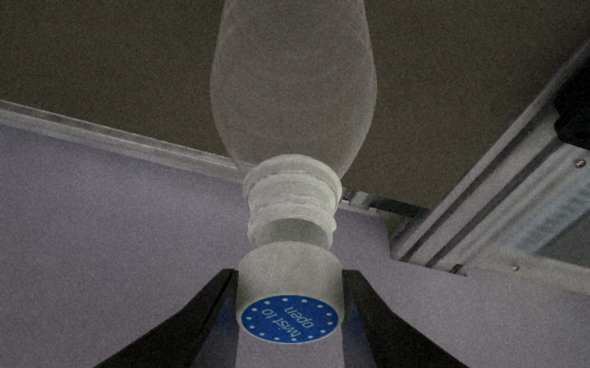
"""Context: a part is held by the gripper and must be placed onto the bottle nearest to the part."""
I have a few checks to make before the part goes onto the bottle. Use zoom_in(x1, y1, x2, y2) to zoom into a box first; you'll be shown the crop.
zoom_in(210, 180, 390, 360)
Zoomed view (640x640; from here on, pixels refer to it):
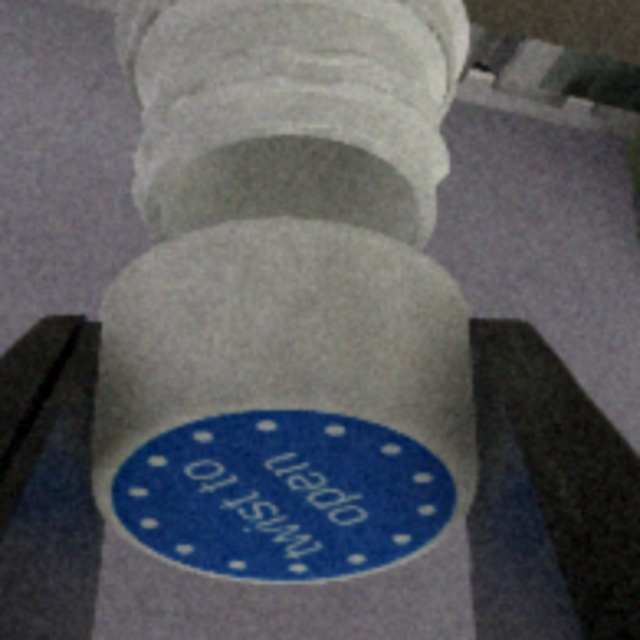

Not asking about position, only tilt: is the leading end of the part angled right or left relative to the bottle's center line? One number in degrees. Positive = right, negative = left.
0

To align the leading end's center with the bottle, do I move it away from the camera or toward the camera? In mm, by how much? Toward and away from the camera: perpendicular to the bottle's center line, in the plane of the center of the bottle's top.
Toward, 2.0 mm
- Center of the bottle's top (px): (290, 218)
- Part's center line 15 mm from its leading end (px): (283, 495)
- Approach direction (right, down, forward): [0.01, -0.74, 0.67]
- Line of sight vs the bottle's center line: 54°

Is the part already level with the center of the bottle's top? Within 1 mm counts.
No
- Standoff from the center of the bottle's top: 9.6 mm
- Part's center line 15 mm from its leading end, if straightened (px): (282, 497)
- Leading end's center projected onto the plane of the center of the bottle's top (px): (287, 232)
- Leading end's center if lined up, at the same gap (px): (288, 315)
